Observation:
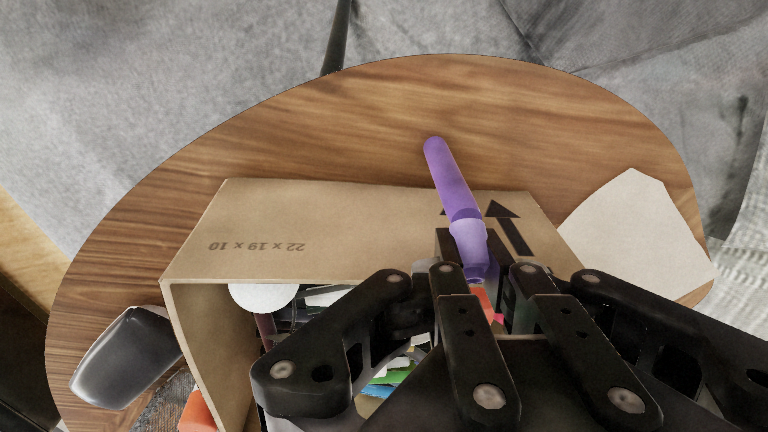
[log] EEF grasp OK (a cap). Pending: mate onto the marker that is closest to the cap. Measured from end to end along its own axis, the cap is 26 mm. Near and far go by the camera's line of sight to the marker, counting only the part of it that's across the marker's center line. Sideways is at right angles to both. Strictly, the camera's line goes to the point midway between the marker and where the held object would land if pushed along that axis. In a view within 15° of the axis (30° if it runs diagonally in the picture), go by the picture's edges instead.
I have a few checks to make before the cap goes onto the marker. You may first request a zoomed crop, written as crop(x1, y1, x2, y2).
crop(390, 120, 570, 300)
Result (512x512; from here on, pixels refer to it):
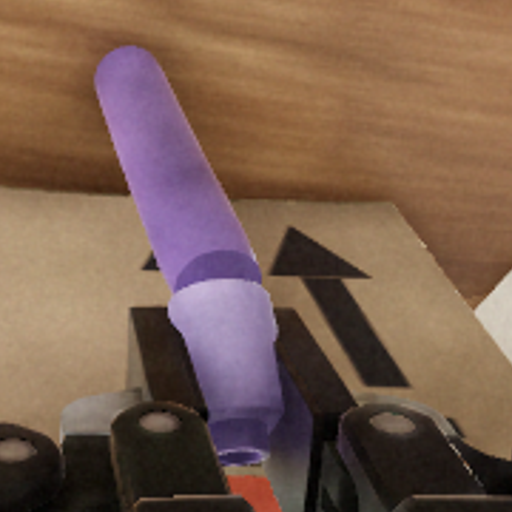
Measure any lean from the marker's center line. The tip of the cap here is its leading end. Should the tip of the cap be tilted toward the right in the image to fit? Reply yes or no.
no
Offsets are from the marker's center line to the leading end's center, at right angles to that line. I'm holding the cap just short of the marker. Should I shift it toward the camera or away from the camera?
I should shift it away from the camera.
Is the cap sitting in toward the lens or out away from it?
in
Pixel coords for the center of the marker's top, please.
(218, 286)
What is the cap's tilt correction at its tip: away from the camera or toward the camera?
The tip needs 25° away from the camera.
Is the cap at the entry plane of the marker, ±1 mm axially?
No
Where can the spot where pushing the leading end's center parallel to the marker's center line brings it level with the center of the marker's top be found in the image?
(197, 246)
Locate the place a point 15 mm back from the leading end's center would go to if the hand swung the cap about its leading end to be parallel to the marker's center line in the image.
(241, 359)
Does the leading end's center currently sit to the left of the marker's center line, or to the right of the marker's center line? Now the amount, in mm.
1 mm left
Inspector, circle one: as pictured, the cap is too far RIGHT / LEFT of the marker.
Left
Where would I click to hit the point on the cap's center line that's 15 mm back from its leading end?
(228, 388)
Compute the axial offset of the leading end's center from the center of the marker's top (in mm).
15
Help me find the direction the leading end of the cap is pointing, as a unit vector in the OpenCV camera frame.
[0.00, -0.89, 0.46]
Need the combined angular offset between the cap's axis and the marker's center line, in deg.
28
